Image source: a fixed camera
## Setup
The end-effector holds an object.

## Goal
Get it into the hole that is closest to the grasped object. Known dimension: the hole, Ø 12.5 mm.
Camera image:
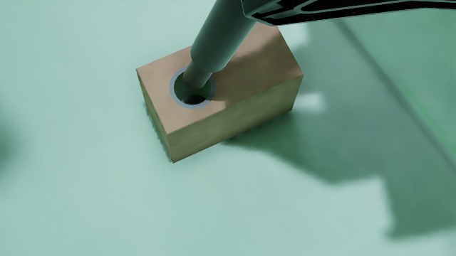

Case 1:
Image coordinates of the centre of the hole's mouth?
(192, 87)

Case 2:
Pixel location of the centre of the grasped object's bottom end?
(193, 79)

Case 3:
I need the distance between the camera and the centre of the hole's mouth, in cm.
22.1 cm

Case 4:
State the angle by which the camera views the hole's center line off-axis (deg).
21.4°

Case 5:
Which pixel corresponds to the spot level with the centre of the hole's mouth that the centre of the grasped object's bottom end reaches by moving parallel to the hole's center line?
(194, 82)

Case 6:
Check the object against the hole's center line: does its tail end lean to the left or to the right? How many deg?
Right, 13.1°

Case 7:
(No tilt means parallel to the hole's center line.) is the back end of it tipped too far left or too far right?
right

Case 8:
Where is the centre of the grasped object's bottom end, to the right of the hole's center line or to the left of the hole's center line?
Right

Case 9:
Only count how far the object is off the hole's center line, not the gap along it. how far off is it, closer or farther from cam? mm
farther, 1 mm

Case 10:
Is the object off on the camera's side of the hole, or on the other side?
the other side

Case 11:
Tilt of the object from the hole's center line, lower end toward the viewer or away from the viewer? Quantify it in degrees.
Away, 3.7°

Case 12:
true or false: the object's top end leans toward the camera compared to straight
true
